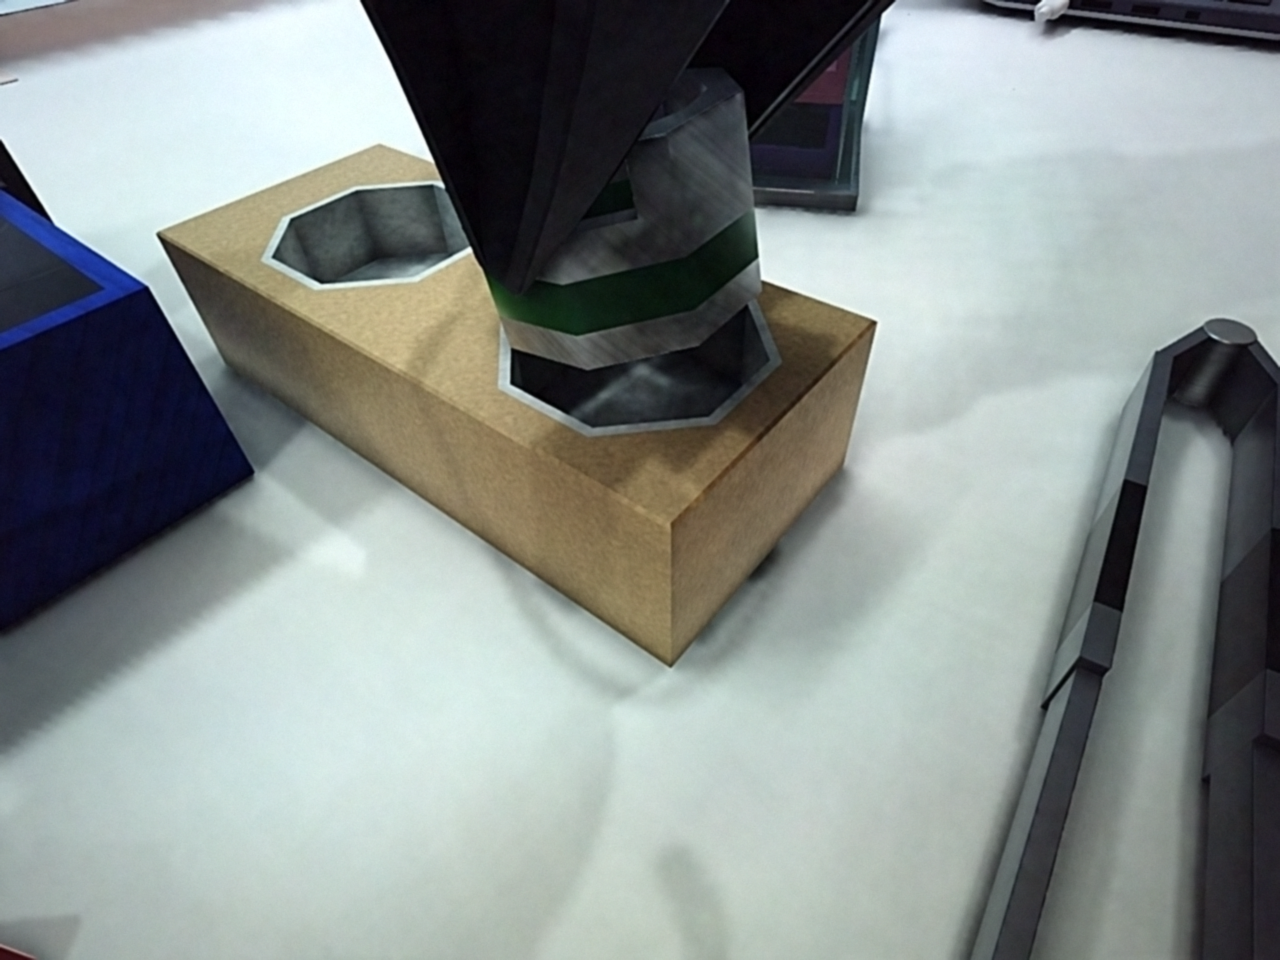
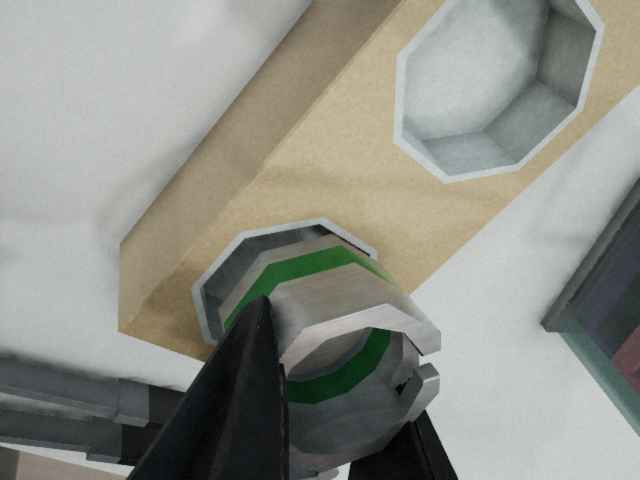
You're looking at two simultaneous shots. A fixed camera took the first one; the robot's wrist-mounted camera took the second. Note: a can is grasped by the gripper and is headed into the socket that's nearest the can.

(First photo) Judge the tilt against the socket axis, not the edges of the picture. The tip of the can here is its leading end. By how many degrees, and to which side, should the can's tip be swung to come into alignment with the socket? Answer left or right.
9 degrees, left
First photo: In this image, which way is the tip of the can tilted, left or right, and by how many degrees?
Right, 9 degrees
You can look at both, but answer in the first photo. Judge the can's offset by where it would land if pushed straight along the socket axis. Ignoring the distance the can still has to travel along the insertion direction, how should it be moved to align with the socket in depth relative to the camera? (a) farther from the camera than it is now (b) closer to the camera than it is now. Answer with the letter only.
b
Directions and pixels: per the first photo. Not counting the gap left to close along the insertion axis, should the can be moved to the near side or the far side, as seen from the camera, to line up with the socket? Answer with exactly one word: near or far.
near
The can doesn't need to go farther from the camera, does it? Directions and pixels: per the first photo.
No, it doesn't.
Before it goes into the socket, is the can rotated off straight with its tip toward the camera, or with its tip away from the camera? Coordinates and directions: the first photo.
It's rotated with its tip toward the camera.
